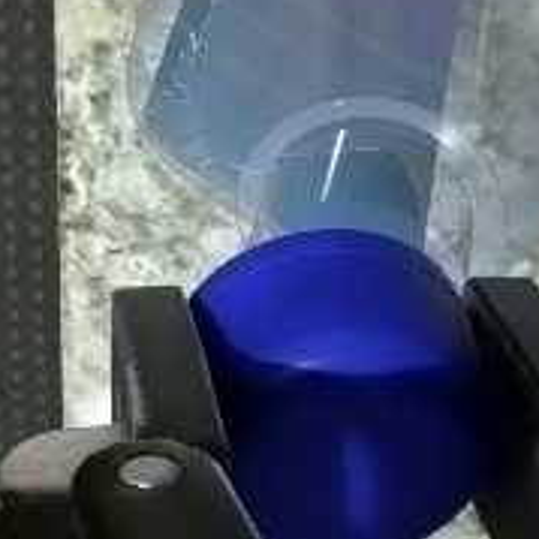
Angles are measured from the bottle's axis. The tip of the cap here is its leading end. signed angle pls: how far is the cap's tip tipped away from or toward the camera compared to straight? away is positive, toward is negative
+4°
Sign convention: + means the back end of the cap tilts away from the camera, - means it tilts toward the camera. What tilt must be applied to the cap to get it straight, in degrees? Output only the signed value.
+4
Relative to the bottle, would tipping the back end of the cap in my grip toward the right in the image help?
No
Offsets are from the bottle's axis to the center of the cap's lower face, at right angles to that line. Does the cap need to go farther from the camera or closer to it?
Farther from the camera, by 2 mm.
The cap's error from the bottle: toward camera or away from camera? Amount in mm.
Toward camera, 2 mm.
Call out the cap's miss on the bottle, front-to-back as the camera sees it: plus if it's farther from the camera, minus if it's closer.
-2 mm
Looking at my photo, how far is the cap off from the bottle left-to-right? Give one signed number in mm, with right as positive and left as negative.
-2 mm
